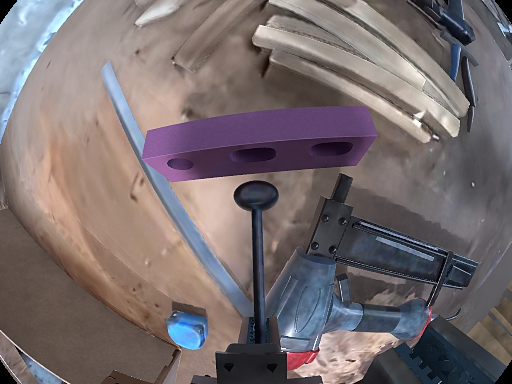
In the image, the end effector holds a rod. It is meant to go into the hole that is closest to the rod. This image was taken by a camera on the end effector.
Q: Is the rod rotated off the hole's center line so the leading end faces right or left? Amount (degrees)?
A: right, 1°
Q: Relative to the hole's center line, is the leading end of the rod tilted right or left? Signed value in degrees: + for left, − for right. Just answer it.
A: -1
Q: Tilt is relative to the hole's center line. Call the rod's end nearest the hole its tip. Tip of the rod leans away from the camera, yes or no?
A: Yes
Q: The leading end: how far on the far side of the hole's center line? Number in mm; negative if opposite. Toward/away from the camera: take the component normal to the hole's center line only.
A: +12.7
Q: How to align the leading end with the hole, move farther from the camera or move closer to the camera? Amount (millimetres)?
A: closer, 12.7 mm
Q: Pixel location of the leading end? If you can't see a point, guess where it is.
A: (255, 182)
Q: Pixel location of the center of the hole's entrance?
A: (253, 155)
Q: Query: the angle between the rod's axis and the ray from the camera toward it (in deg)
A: 66°
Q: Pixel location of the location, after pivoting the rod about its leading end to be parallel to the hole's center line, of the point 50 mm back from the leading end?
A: (258, 239)
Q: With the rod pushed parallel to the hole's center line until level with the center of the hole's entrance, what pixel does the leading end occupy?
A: (254, 162)
